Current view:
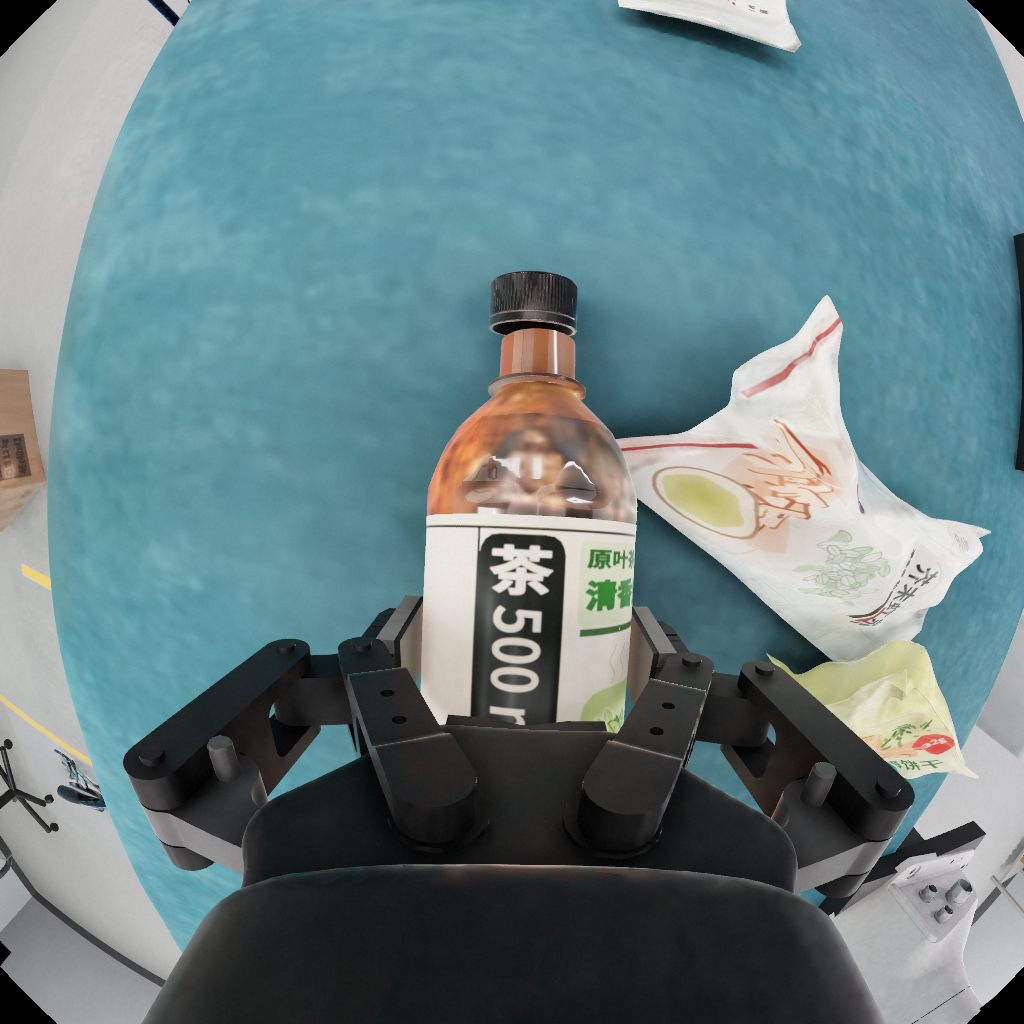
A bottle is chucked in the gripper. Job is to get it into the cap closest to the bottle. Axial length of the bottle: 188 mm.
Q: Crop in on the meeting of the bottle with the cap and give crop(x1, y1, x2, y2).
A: crop(380, 200, 700, 520)
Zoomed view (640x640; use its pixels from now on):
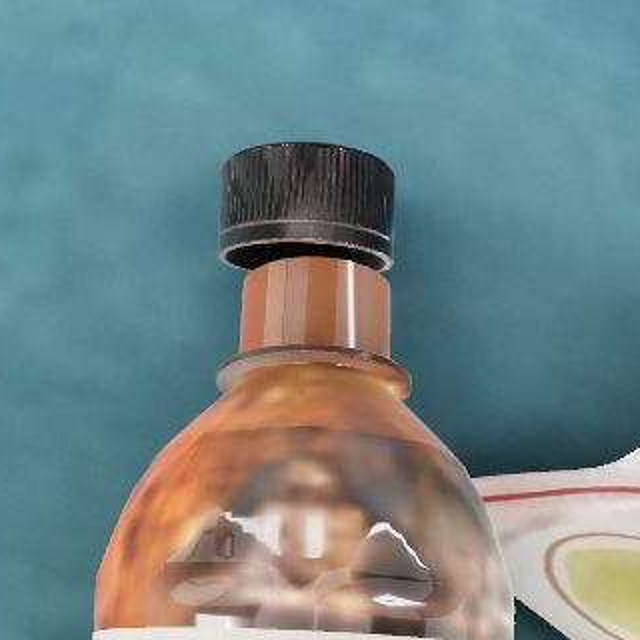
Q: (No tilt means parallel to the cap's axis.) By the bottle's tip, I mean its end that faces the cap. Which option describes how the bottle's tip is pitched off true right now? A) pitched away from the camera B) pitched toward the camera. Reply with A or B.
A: A
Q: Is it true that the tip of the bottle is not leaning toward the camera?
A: Yes
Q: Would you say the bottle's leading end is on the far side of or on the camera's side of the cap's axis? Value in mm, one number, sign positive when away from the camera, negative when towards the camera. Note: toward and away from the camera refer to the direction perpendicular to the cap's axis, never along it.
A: 0.5
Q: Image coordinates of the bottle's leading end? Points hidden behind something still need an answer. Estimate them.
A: (316, 289)
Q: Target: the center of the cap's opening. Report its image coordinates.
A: (305, 260)
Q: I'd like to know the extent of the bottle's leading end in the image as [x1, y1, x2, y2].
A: [243, 256, 390, 317]
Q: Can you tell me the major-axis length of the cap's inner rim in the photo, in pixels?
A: 160
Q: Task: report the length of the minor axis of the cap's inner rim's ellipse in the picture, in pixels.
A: 34
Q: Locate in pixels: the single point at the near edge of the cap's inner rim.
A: (305, 242)
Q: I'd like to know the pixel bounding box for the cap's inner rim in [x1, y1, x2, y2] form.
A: [225, 241, 385, 276]
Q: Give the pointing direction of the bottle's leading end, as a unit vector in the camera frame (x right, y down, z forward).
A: [0.05, -1.00, 0.07]
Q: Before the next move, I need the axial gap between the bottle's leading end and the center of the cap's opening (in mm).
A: 4.8
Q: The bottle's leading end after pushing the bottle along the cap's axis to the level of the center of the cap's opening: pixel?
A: (317, 261)
